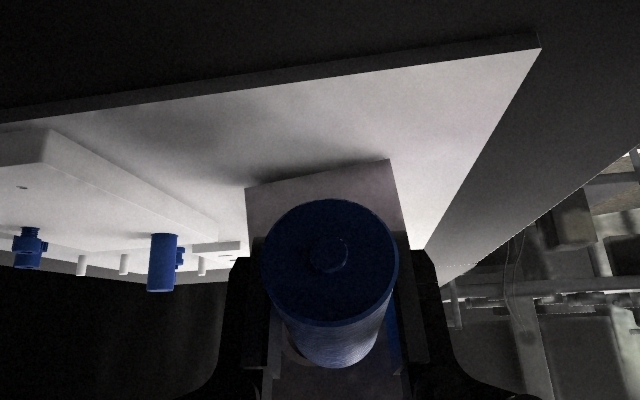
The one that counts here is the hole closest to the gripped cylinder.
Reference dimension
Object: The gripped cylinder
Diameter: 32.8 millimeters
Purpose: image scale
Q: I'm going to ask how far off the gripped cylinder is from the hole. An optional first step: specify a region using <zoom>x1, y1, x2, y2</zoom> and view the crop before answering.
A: <zoom>240, 170, 470, 400</zoom>
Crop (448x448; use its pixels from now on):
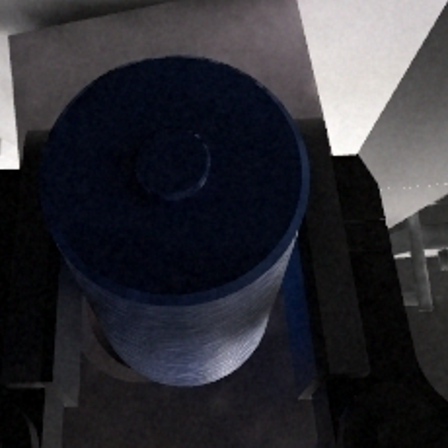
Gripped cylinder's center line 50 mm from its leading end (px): [175, 195]
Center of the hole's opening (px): [139, 299]

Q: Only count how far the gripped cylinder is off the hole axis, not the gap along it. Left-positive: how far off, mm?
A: -12.6 mm

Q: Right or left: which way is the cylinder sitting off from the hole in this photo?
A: right
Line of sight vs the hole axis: 11°
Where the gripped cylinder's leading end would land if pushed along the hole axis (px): [196, 292]
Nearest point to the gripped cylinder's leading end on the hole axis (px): [119, 302]
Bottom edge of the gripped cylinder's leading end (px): [184, 387]

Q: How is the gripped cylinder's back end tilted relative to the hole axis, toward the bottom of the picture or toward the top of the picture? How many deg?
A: Up, 15°

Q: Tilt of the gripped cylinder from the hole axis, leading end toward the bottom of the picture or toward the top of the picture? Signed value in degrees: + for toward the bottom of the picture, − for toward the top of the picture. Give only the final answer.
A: 15

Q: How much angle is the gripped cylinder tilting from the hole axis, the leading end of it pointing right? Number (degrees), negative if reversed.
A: -6
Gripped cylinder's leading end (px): [183, 293]

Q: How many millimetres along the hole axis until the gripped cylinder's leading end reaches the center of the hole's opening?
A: Can't tell exactly when looking along the axis: probably 8 to 26 mm. A side view would settle it.

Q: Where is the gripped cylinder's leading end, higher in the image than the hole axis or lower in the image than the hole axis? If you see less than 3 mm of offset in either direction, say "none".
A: none

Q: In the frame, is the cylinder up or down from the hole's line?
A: It's up from the line in the frame.
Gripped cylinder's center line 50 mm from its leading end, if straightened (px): [130, 298]
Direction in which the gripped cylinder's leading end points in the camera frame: [0.05, 0.54, 0.84]
